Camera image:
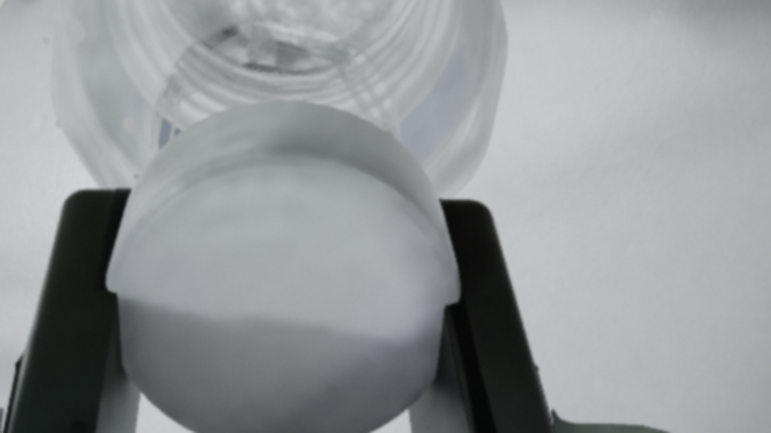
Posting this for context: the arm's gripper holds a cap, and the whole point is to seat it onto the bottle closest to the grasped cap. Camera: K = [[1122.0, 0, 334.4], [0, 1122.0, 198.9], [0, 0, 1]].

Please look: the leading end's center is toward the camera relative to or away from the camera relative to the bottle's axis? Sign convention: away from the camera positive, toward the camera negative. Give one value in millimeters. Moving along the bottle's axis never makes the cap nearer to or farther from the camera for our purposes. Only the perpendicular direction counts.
5.9
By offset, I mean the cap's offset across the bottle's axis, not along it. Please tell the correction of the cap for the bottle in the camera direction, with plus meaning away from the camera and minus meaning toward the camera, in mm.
-5.9 mm
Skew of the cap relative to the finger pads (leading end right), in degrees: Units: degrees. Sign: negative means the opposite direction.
1
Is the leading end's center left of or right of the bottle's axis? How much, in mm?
1.2 mm right
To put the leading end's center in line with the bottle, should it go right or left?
Left
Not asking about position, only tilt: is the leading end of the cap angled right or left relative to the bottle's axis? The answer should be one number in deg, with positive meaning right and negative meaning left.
-1
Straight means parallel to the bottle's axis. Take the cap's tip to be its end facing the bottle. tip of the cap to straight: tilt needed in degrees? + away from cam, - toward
+7°
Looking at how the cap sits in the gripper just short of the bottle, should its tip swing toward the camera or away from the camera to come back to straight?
Its tip should swing 7° away from the camera.
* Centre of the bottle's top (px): (274, 170)
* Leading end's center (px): (284, 245)
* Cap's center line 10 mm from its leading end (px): (284, 304)
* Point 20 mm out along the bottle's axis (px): (269, 254)
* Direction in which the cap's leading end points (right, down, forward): [-0.04, -0.45, 0.89]
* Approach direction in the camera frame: [-0.03, -0.34, 0.94]
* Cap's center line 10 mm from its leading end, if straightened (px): (283, 291)
